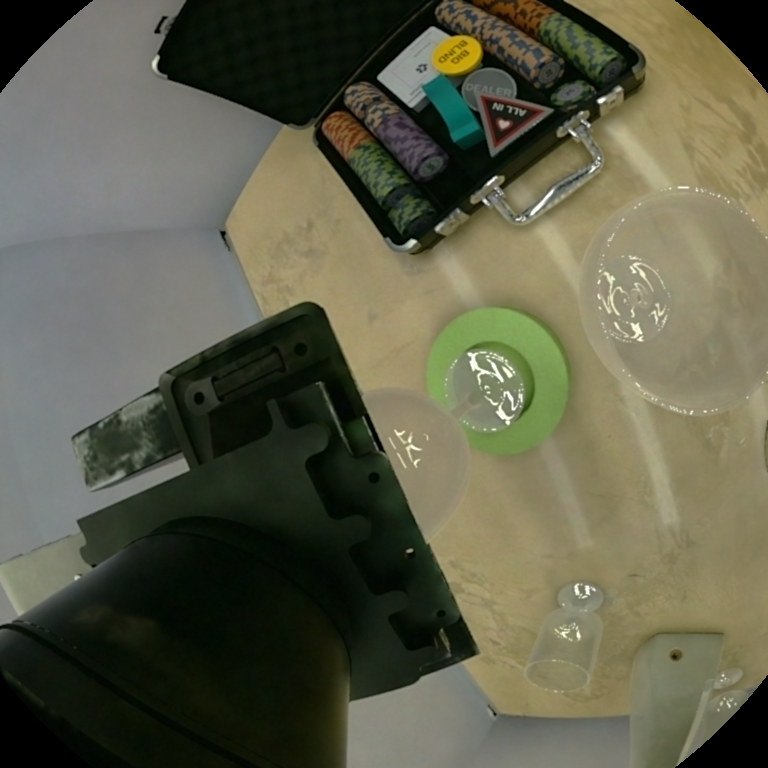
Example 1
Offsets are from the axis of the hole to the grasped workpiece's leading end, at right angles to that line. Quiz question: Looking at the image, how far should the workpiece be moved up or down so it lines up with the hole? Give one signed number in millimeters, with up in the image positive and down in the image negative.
+5 mm
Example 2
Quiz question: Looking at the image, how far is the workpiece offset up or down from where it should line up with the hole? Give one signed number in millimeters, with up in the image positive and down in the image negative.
-5 mm
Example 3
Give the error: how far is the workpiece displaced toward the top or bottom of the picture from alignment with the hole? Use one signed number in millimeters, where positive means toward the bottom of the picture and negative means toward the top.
+5 mm
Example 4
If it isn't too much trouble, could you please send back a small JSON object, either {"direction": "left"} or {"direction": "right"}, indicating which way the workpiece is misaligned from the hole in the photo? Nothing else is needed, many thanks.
{"direction": "left"}
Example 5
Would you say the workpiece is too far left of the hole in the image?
Yes
